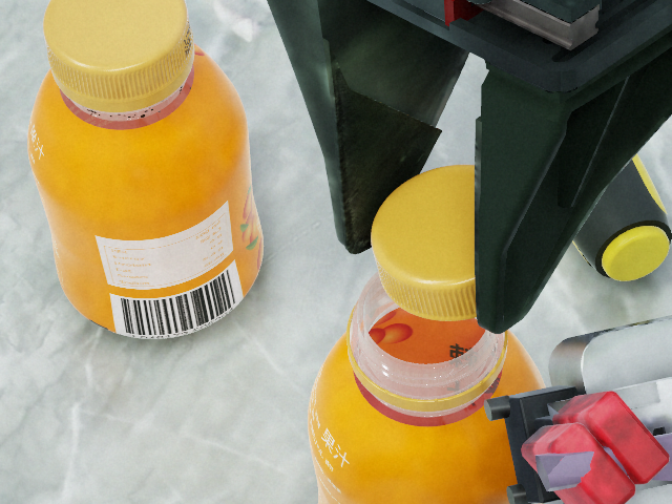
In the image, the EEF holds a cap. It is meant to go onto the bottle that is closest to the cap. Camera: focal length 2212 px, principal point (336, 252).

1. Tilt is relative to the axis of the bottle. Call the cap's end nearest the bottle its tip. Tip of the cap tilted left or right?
Right
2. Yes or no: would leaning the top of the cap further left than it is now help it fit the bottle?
no
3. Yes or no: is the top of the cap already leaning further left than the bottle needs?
yes
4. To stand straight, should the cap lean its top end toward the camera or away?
toward
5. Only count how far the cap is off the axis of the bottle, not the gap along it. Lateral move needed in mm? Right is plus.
-8 mm
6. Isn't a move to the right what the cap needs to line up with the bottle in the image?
No
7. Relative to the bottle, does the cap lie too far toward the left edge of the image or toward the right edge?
It lies too far toward the right edge.
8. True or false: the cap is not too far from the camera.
False
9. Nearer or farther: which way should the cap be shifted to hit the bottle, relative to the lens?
Nearer
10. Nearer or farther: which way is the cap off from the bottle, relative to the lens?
Farther
